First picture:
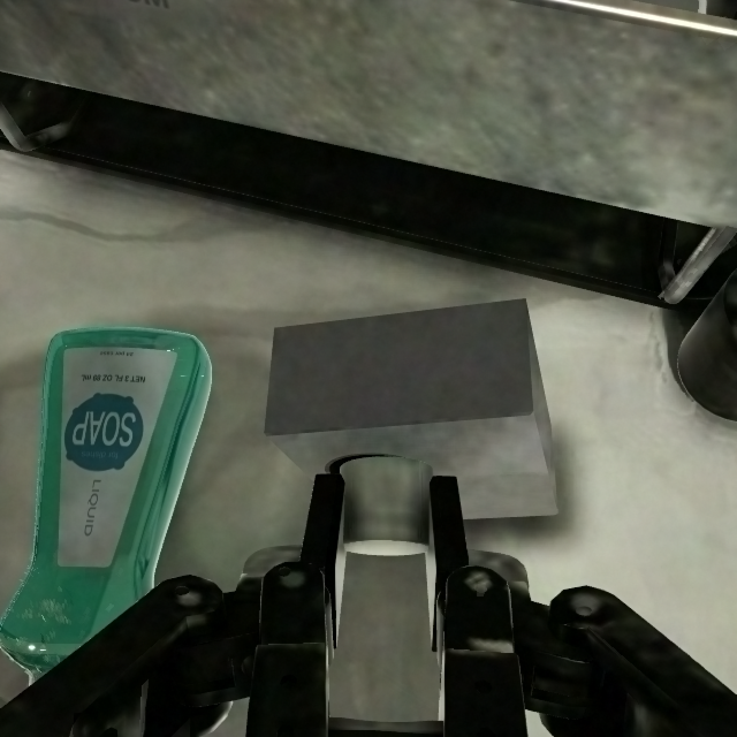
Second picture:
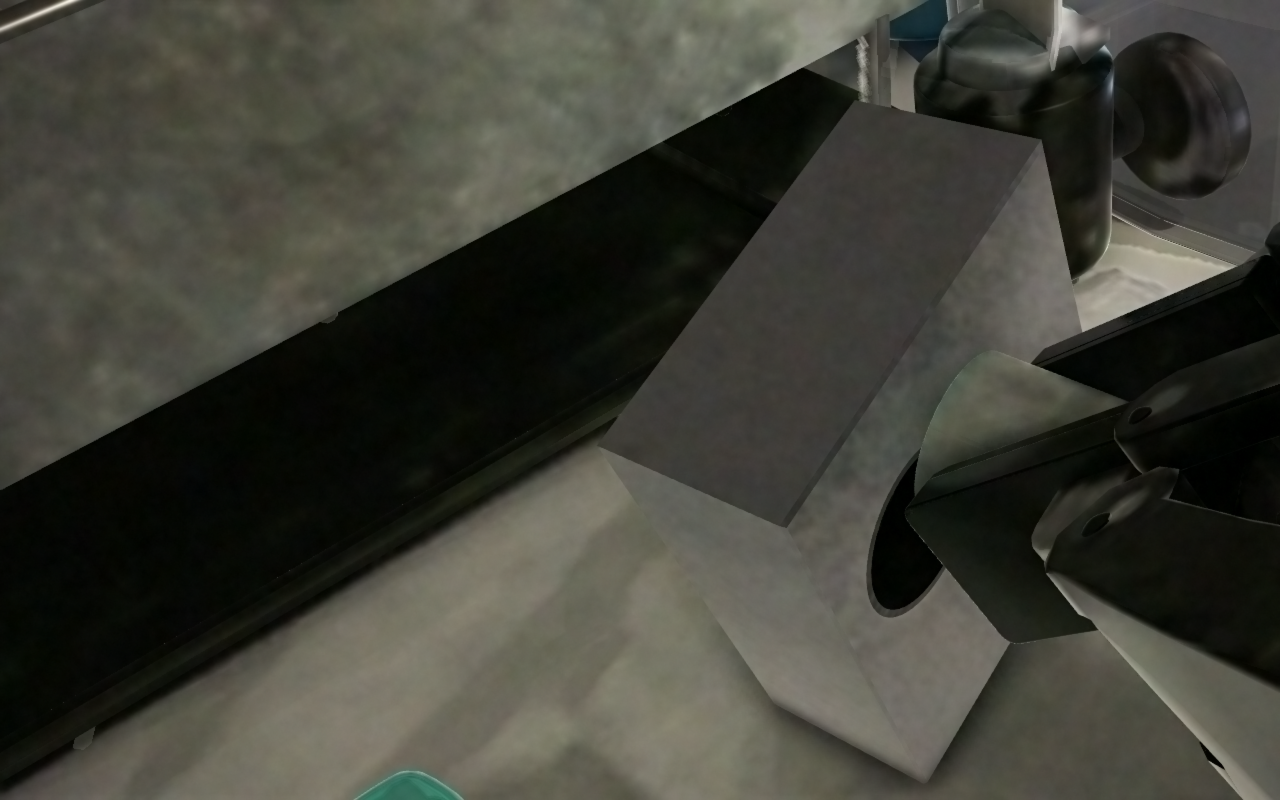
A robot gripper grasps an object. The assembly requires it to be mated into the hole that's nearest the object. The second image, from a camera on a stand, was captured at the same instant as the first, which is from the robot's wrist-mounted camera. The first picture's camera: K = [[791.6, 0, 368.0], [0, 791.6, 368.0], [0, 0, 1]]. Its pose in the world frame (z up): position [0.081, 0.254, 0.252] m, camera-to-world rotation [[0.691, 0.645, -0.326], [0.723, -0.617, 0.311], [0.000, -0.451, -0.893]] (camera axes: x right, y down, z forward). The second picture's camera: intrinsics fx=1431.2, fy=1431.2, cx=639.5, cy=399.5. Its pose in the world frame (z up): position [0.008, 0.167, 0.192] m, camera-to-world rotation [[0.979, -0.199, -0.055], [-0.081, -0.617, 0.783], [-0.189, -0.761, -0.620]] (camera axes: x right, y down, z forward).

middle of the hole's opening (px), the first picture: [374, 471]
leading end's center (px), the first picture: [386, 469]
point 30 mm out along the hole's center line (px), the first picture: [371, 586]
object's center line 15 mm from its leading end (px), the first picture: [385, 531]
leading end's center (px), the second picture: [961, 434]
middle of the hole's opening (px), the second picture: [922, 525]
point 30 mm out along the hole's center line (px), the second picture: [1133, 612]
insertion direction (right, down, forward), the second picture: [-0.74, -0.30, 0.60]
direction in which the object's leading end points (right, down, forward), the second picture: [-0.76, -0.35, 0.54]
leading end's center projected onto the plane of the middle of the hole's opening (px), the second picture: [926, 421]
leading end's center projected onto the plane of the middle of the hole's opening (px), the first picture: [387, 449]
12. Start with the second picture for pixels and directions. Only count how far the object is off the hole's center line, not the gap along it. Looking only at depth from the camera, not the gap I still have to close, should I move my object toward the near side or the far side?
Toward the far side.
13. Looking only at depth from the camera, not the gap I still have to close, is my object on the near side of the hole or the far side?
It's on the near side.
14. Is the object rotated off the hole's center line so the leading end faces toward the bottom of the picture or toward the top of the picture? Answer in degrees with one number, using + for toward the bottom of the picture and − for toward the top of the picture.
-2.5
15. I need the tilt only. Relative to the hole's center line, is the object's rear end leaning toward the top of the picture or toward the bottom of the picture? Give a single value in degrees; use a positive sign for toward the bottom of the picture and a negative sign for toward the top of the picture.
+2.5
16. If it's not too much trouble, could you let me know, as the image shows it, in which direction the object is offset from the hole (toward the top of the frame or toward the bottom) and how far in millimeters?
Toward the top of the frame, 13.0 mm
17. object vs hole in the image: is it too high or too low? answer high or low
high
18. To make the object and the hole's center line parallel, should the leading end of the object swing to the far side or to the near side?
far side
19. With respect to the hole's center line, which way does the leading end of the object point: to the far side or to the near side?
near side
